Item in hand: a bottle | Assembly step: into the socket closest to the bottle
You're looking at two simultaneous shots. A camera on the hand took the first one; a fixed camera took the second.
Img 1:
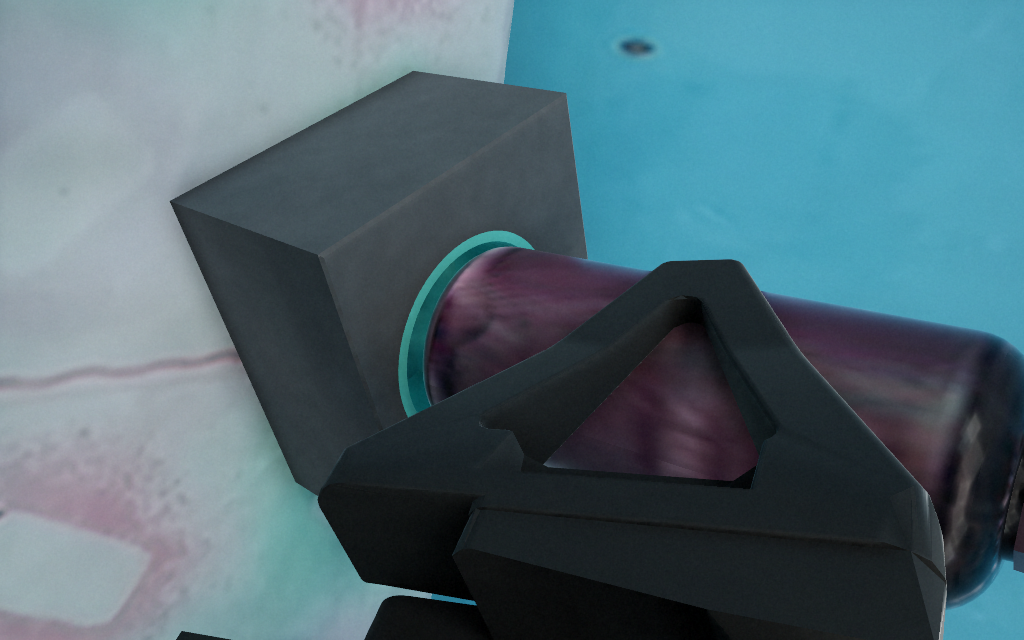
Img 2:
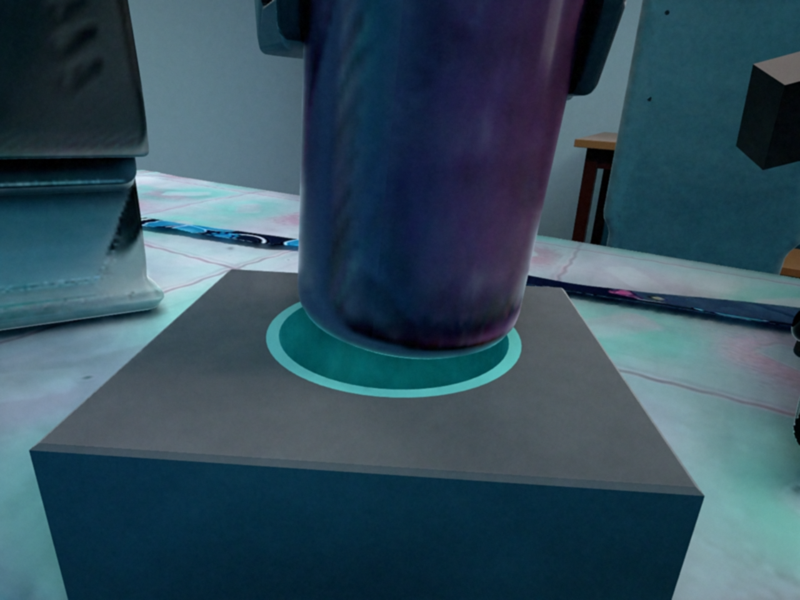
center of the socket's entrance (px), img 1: [480, 339]
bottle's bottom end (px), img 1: [483, 341]
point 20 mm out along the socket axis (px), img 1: [549, 366]
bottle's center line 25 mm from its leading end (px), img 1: [576, 366]
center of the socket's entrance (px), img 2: [394, 330]
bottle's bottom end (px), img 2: [406, 311]
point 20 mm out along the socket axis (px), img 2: [398, 233]
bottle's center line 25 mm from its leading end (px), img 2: [421, 189]
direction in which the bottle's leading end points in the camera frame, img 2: [-0.10, 0.90, 0.42]
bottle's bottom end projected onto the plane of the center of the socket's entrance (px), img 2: [405, 326]
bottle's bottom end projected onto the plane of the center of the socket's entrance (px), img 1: [472, 337]
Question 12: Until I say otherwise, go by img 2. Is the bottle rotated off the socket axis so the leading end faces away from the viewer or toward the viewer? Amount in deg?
3.1 degrees away
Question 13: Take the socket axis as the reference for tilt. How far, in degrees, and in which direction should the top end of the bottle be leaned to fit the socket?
3.7° to the left
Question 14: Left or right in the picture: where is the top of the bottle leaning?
Right
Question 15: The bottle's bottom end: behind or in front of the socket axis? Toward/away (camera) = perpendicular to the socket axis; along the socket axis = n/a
behind
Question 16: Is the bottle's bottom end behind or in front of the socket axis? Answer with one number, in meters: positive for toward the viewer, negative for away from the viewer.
-0.002
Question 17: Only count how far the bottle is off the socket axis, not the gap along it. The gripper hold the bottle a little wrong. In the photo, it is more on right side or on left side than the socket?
Right side
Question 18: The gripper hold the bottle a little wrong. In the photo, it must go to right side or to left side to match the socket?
Left side
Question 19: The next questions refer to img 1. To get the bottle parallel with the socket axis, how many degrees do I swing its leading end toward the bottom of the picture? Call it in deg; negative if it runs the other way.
-4.7
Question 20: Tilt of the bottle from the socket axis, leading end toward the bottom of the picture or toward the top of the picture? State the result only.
down
